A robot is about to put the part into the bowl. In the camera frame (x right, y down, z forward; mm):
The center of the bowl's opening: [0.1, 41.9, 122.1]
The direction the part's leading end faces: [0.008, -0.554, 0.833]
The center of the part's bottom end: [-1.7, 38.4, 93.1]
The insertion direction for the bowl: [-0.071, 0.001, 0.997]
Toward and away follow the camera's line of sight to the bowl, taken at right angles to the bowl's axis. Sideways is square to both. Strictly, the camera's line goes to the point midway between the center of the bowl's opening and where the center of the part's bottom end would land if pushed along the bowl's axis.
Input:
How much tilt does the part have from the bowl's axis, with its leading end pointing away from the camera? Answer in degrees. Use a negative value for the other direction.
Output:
-32.8
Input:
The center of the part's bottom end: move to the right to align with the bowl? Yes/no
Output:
Yes
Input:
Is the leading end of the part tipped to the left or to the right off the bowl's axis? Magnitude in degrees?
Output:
Right, 9.2°
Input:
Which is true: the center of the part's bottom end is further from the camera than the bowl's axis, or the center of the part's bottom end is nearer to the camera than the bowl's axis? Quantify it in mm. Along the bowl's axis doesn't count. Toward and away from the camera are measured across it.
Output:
Nearer, 4 mm
